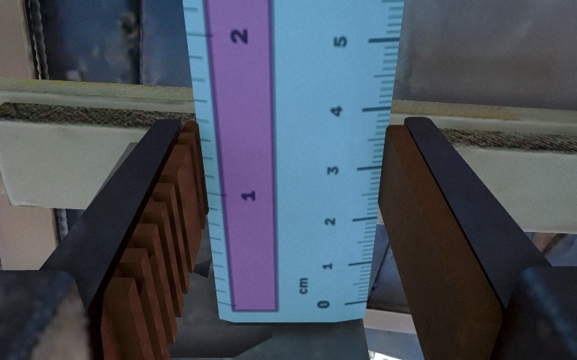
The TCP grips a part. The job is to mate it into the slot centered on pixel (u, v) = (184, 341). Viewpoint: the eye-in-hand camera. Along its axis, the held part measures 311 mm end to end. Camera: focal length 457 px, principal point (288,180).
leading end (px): (292,318)
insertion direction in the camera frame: [0.00, 0.85, 0.52]
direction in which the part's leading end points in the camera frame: [0.00, 0.85, 0.52]
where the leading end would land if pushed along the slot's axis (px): (292,330)
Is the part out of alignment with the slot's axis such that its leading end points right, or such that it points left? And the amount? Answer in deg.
0.1 degrees left
